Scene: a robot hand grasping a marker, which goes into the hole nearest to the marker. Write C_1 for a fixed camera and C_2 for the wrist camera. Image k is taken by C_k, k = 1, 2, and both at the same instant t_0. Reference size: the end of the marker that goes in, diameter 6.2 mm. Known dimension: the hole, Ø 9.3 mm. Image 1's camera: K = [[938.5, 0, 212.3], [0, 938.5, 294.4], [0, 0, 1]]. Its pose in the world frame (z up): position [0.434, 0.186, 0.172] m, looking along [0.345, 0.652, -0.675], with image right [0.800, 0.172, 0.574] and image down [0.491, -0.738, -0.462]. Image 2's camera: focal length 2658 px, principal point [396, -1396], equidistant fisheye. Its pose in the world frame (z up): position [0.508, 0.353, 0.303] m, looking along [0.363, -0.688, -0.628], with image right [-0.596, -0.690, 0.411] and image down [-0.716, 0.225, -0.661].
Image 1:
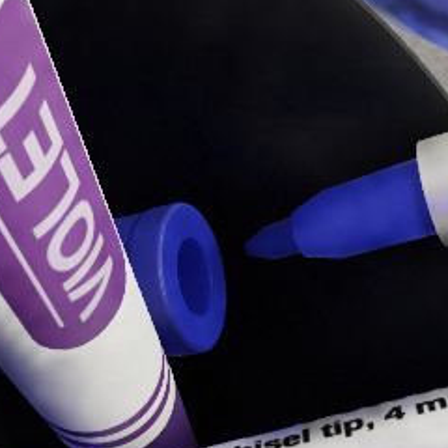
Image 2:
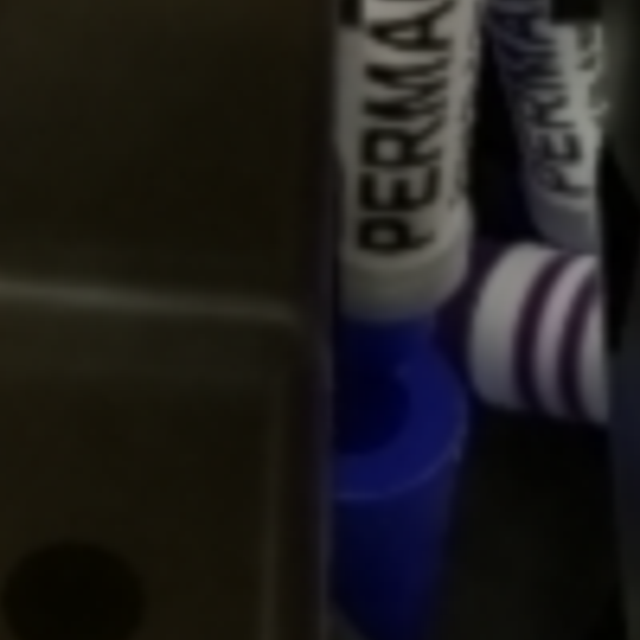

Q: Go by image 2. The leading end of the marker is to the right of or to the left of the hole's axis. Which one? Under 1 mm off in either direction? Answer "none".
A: Right

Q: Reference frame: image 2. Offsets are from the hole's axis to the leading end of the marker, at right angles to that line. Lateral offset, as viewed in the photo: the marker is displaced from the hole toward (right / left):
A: Right

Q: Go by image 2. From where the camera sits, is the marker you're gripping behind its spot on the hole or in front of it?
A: In front

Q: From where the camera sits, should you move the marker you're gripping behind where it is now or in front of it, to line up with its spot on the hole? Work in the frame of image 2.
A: Behind

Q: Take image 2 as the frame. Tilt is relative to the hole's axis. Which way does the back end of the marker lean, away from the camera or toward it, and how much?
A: Toward the camera, 6 degrees.
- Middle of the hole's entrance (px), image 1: [195, 277]
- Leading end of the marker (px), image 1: [246, 249]
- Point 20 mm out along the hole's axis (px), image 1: [348, 250]
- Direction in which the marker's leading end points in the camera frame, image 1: [-0.89, 0.24, 0.39]
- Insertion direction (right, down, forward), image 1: [-0.90, 0.15, 0.40]
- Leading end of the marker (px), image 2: [374, 378]
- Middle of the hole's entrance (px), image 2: [347, 404]
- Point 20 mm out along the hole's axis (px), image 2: [357, 279]
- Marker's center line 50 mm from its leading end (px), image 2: [395, 61]
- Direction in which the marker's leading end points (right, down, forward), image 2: [-0.03, 0.89, 0.45]
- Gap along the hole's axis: 8.1 mm
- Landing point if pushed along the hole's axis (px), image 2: [370, 426]
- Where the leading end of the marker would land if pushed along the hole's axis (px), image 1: [186, 260]
